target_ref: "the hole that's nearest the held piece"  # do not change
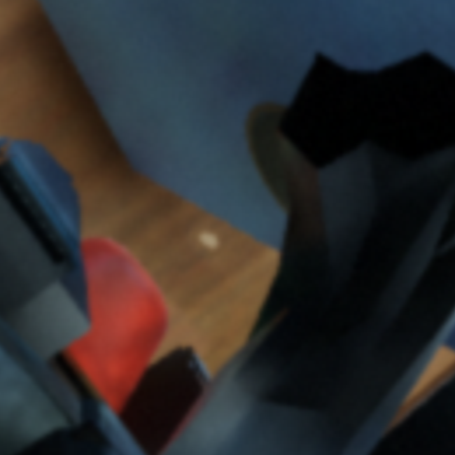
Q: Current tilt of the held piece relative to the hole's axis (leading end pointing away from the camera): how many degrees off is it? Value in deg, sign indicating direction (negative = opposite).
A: 1

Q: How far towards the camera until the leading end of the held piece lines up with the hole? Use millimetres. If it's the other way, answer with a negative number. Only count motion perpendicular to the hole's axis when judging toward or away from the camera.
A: 6.2

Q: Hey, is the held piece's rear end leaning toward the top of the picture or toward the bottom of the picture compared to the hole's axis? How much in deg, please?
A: 1° down
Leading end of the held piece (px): [142, 272]
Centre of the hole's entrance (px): [318, 192]
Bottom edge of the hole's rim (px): [383, 270]
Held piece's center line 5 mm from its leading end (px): [115, 294]
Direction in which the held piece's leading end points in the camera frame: [0.77, -0.59, 0.24]
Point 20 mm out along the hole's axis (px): [212, 277]
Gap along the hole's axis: 26.2 mm
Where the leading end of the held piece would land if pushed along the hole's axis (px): [276, 168]
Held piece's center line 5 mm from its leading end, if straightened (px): [115, 294]
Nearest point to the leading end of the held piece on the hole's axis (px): [177, 305]
